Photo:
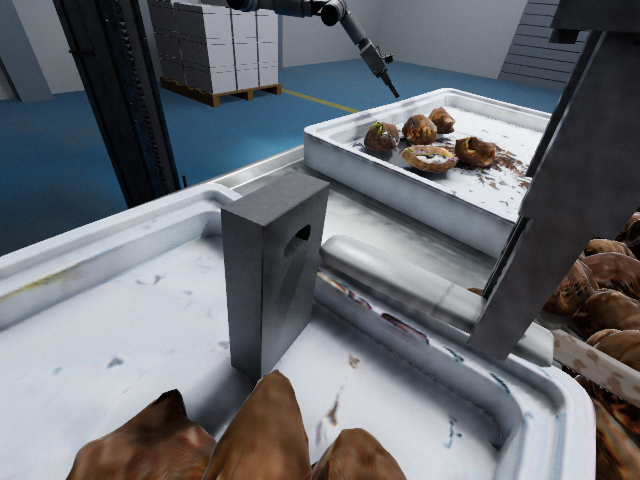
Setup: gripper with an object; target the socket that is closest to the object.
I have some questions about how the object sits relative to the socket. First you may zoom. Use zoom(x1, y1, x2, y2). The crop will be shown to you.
zoom(230, 170, 460, 400)
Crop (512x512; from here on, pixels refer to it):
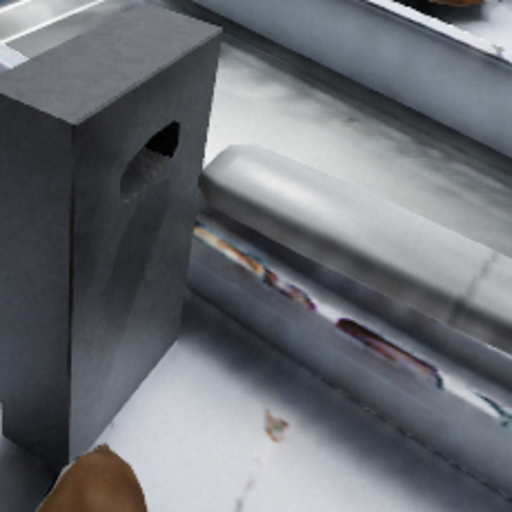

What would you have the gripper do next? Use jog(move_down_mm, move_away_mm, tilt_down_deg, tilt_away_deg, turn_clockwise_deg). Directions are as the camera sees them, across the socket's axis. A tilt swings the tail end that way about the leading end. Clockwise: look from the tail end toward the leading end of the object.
jog(4.6, -6.4, -3, 2, 0)

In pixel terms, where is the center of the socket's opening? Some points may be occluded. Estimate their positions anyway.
(151, 161)

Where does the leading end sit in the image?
(211, 163)

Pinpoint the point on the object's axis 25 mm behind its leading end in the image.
(315, 213)

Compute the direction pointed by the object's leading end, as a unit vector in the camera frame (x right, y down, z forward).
[-0.83, -0.40, 0.39]

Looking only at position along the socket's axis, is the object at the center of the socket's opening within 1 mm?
no

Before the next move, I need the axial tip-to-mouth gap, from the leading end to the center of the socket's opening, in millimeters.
10.6

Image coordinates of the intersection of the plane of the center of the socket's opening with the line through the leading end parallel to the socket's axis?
(170, 146)

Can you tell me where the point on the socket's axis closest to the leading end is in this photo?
(194, 179)
